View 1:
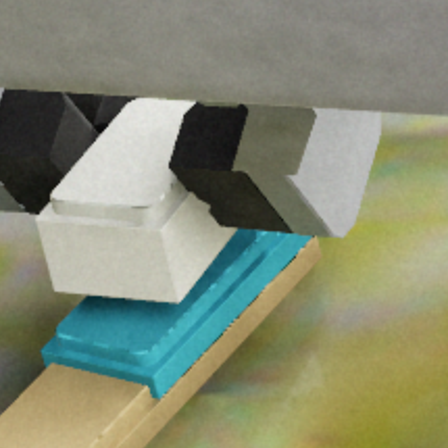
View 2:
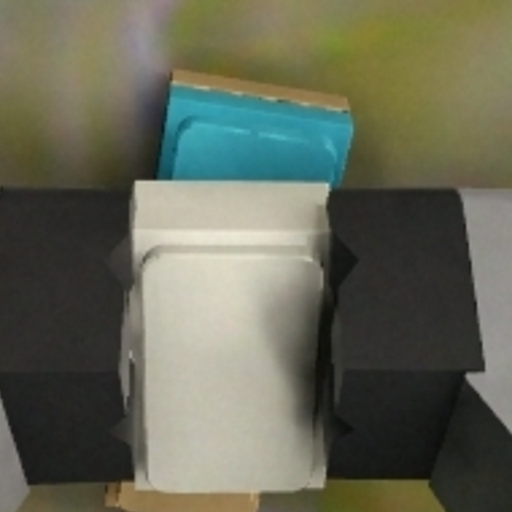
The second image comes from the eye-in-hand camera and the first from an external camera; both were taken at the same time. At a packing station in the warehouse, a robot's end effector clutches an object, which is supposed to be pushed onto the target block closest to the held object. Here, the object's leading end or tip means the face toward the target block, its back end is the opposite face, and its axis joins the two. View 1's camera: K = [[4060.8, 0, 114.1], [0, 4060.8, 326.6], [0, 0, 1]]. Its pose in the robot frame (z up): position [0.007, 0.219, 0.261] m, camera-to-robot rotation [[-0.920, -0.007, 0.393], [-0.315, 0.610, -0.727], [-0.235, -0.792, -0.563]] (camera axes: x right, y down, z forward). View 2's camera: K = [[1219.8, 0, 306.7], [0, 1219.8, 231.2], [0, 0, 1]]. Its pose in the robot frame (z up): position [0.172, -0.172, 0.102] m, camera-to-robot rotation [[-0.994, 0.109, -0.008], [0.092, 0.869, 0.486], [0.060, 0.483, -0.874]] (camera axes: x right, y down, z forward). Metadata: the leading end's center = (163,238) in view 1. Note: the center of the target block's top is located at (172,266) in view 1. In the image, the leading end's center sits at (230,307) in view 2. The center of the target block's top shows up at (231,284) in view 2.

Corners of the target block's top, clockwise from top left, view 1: (196,181), (295,200), (147,356), (46,333)
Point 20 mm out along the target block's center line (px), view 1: (130,118)
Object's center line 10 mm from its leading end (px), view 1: (145,162)
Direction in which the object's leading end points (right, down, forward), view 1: [0.21, 0.83, 0.52]
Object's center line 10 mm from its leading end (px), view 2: (230,370)
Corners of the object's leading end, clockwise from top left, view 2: (134,179), (328,181), (316,423), (140,423)
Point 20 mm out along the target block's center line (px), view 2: (232,424)
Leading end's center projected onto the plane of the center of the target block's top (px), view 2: (230,284)
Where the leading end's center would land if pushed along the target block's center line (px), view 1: (171,266)
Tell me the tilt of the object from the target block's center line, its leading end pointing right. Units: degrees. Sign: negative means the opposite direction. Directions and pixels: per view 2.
0
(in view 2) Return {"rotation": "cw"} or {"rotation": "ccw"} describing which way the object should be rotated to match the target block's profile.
{"rotation": "cw"}
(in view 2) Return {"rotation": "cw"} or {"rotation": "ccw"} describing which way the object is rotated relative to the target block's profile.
{"rotation": "ccw"}
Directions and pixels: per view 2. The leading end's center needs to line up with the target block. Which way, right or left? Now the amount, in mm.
0 mm
